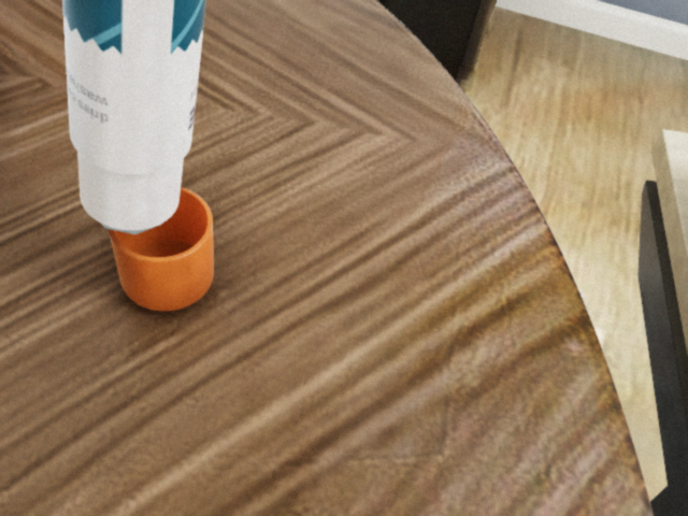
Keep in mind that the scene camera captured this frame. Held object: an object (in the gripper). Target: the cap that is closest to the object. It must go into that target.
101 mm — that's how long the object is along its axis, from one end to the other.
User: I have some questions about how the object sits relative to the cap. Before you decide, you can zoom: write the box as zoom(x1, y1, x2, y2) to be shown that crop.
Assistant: zoom(0, 0, 360, 360)
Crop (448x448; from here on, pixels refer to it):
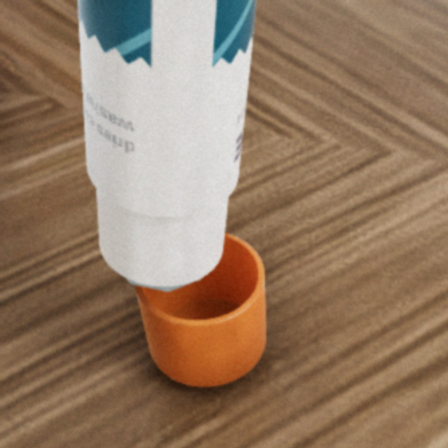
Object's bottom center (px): (162, 256)
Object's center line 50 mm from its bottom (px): (167, 37)
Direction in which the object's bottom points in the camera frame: [-0.23, 0.64, 0.73]
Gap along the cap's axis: 8 mm
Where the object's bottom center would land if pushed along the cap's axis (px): (166, 281)
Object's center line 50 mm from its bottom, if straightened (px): (125, 41)

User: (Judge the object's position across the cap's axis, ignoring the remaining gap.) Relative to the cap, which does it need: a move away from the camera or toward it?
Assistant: away

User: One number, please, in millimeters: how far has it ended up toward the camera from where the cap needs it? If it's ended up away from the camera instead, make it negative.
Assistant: +1 mm

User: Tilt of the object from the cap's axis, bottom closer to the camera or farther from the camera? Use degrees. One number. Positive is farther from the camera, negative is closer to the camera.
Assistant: -1

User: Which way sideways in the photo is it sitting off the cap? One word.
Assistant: left
